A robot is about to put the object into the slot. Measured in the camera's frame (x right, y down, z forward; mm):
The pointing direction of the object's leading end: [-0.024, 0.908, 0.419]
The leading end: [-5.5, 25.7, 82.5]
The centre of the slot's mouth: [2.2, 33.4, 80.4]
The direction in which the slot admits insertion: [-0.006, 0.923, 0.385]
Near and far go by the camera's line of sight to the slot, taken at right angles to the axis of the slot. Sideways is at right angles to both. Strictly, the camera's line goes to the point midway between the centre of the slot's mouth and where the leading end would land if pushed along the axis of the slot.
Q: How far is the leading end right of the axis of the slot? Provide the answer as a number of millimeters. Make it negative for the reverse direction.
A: -8
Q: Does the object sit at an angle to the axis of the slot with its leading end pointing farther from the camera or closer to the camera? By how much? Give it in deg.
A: 2° farther
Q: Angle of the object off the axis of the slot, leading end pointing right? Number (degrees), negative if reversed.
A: -1
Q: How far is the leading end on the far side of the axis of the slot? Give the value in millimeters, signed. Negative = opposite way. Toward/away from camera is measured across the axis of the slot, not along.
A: +5
